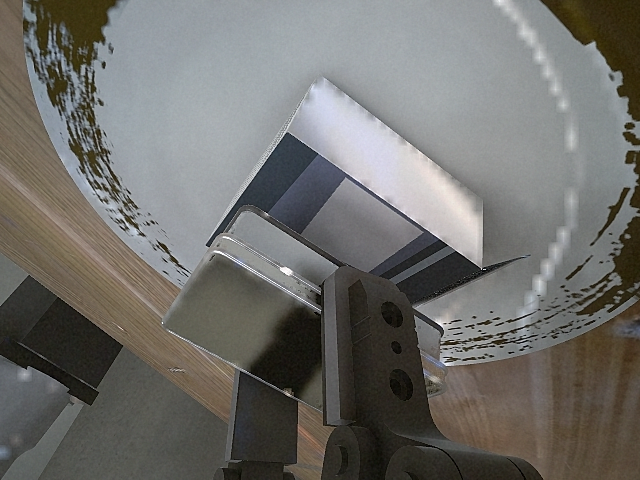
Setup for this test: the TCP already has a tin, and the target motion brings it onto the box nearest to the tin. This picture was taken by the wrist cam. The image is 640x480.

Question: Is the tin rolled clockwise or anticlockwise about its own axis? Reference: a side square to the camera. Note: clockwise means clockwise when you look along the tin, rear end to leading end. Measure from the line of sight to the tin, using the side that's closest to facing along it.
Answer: Clockwise
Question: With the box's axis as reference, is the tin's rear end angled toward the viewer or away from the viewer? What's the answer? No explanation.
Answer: Toward
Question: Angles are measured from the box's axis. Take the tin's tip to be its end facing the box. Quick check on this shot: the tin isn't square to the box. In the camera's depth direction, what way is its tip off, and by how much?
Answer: Away from the camera, 5°
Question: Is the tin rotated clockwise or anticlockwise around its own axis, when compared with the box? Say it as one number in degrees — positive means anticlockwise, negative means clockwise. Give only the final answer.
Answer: 2
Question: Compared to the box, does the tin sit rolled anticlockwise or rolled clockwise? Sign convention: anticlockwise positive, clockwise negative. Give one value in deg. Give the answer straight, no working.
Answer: 2
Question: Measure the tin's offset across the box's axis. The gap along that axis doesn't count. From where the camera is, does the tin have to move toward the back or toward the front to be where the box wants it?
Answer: back
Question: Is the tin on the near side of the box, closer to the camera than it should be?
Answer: Yes
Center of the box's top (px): (329, 257)
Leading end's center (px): (311, 303)
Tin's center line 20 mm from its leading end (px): (293, 356)
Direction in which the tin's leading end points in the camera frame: [0.25, -0.68, 0.69]
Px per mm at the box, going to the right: 2.6
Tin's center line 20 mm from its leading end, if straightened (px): (293, 359)
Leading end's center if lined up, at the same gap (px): (309, 317)
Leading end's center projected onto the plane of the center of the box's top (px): (331, 242)
